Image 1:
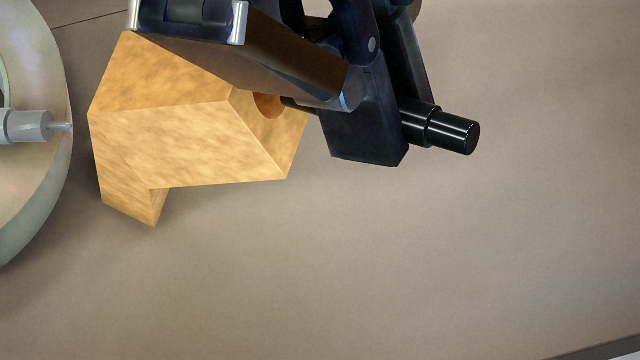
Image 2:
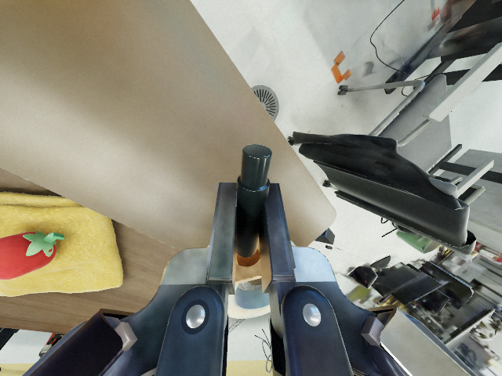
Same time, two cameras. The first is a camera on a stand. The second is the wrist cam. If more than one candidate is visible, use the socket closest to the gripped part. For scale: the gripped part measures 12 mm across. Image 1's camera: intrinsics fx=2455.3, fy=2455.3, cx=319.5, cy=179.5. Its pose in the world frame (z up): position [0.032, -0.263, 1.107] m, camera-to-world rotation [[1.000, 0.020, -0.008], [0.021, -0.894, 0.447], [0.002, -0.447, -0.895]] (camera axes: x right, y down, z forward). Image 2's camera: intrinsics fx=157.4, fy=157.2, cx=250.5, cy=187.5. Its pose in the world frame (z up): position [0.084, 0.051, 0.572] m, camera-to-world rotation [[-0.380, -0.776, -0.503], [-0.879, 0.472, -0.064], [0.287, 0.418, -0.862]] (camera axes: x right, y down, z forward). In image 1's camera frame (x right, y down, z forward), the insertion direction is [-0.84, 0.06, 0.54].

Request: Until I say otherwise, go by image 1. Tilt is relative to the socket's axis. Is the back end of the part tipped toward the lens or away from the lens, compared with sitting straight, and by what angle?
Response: Away from the lens, 6°

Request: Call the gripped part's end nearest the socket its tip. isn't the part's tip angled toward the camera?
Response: yes

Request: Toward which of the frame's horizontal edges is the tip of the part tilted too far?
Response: Toward the top edge
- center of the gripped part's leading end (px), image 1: (289, 85)
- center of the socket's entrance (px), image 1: (269, 87)
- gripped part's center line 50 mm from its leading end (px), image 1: (451, 132)
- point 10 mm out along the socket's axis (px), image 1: (299, 84)
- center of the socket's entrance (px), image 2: (246, 249)
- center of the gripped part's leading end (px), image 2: (245, 247)
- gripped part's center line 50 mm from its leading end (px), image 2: (255, 167)
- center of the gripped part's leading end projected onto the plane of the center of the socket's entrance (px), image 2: (246, 249)
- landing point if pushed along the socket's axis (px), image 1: (269, 87)
